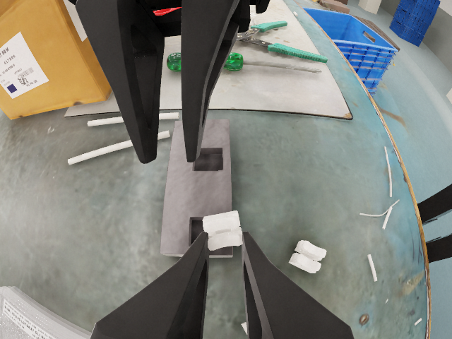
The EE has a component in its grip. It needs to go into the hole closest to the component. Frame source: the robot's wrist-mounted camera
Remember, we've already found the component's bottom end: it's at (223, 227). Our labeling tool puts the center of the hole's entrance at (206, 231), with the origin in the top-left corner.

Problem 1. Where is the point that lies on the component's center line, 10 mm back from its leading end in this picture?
(223, 232)
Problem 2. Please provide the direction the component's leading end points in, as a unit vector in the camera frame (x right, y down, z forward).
[0.02, 0.02, 1.00]
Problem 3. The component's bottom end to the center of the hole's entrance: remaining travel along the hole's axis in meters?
Hard to tell when looking along the axis: probably 0.0030 to 0.0170 m. A look from the side would help.
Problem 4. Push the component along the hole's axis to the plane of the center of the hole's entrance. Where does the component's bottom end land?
(223, 230)
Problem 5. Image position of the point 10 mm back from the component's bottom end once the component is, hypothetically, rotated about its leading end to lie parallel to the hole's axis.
(223, 223)
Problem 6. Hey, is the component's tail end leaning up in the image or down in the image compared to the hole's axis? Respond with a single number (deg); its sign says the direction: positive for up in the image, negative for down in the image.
-27
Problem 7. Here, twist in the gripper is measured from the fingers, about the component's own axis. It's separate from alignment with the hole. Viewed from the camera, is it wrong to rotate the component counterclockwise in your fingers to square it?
Yes
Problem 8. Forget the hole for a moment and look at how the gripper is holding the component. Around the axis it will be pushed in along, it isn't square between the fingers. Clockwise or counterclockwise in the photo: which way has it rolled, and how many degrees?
counterclockwise, 11 degrees
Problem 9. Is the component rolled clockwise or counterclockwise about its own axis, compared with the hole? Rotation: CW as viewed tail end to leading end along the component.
counterclockwise
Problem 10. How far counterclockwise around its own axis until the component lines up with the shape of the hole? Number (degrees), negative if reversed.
-11
